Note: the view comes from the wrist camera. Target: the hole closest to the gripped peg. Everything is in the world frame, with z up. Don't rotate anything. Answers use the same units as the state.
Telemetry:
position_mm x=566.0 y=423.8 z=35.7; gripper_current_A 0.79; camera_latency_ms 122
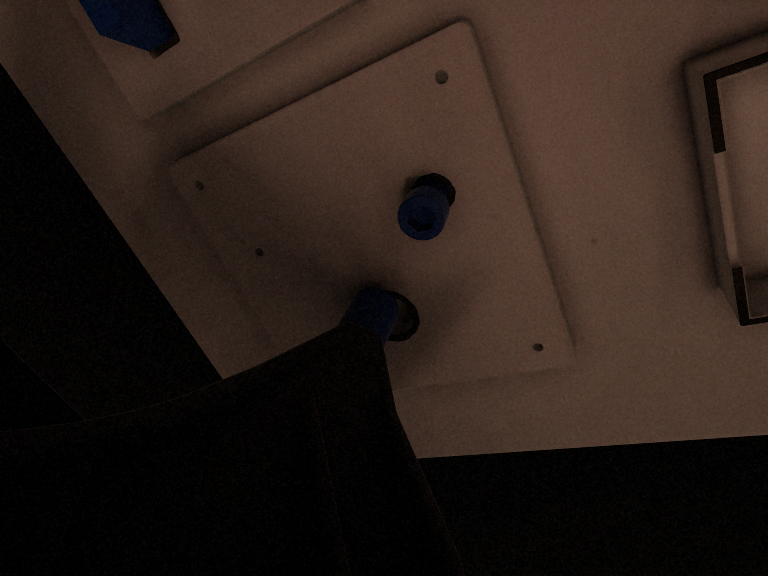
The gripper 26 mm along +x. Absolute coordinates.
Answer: x=592.0 y=423.8 z=35.7
